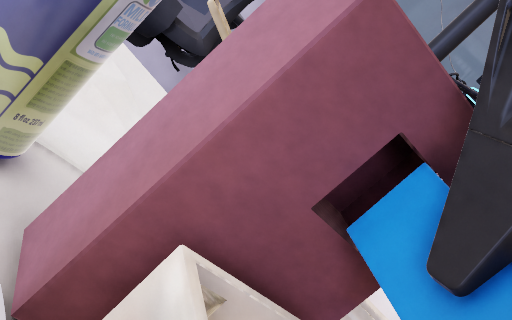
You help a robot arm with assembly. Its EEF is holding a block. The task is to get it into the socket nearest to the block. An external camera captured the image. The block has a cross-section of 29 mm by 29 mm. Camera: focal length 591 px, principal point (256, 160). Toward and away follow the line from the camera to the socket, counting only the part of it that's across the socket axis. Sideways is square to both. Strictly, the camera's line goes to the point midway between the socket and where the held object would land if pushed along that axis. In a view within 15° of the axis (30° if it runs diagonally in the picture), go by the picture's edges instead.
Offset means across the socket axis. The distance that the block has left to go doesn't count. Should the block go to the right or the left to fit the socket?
It should go to the left.
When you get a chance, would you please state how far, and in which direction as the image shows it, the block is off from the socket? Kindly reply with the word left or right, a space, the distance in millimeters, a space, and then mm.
right 2 mm
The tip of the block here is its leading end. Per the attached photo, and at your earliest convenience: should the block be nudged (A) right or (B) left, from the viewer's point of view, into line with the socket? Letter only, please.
B
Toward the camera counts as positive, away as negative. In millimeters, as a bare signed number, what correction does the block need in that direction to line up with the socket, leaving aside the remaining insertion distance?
4
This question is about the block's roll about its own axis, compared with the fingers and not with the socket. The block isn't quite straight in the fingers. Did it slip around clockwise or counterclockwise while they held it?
It slipped around counterclockwise, 6.2 degrees.
